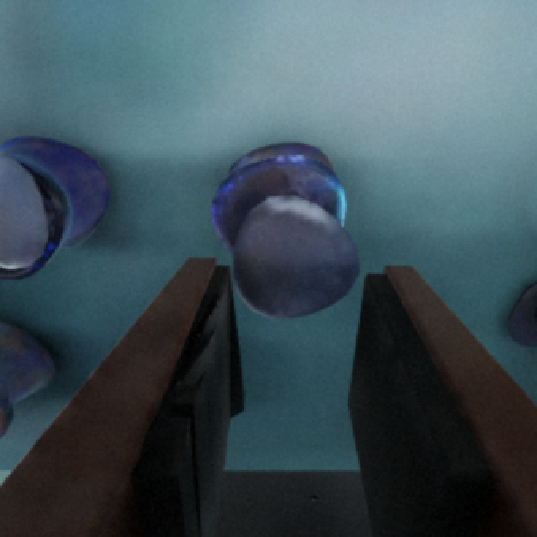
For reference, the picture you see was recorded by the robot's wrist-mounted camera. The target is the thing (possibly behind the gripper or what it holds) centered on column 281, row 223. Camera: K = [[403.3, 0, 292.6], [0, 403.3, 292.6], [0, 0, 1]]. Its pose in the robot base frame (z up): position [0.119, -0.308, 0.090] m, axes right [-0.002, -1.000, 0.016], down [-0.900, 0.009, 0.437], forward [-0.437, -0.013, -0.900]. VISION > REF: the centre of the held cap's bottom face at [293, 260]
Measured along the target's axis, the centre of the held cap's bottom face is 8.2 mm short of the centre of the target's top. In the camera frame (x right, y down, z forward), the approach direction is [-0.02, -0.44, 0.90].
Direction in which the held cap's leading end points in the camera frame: [-0.02, -0.37, 0.93]
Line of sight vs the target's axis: 16 degrees
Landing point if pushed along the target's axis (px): [292, 243]
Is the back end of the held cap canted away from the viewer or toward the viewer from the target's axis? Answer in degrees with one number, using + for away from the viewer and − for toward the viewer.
-4
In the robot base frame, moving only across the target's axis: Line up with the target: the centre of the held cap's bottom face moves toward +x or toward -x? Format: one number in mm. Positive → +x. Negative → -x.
3.8
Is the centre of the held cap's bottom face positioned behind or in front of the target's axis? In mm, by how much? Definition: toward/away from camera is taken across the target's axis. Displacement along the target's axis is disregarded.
Behind, 3.7 mm
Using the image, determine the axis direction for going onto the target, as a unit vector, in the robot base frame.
[0.00, 0.00, -1.00]
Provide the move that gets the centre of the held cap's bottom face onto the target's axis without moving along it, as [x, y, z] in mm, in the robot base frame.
[3.8, 1.9, 0.0]
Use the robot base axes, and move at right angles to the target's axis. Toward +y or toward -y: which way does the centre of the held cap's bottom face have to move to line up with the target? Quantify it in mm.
+y, 1.9 mm
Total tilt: 4 degrees
